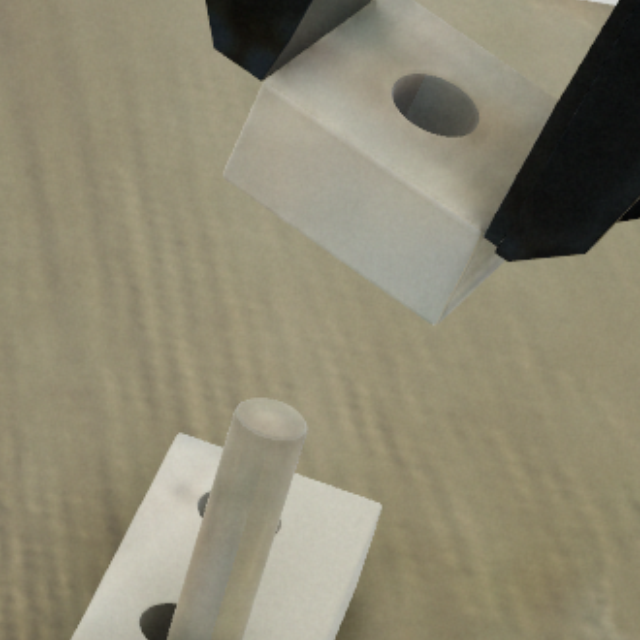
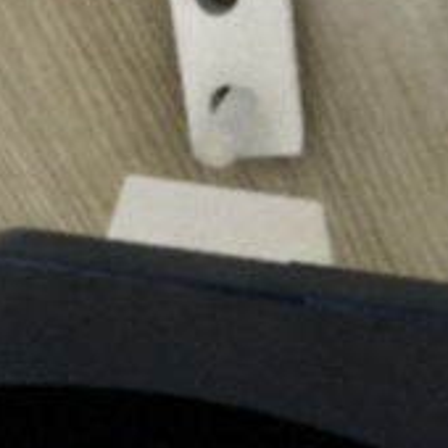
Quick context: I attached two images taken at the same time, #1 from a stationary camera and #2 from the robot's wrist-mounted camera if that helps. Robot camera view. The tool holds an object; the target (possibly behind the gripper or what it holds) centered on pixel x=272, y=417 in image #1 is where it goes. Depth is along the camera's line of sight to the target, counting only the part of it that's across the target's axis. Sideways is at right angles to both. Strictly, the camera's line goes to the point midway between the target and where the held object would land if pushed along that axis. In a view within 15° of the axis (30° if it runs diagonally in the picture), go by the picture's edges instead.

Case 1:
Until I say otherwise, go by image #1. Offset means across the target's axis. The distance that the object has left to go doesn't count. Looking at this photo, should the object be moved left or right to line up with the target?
It should be moved left.
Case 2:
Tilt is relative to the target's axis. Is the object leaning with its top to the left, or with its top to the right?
Top to the right
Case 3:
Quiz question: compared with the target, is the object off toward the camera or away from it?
Toward it
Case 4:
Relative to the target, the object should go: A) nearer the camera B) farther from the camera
B
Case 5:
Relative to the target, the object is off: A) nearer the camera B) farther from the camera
A
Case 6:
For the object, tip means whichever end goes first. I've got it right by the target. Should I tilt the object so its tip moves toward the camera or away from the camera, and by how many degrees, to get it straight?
Tip toward the camera, 10.0°
